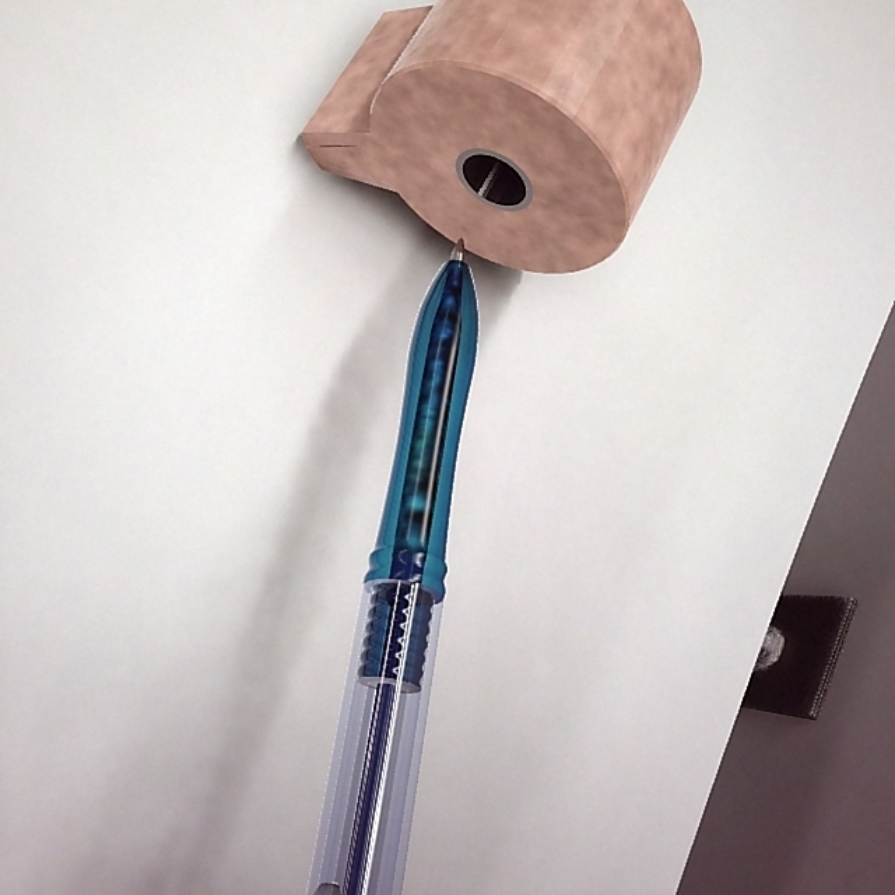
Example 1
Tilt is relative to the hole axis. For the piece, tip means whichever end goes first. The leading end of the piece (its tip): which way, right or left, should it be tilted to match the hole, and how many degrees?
Right, 16°

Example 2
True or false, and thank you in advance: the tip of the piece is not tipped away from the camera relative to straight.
False
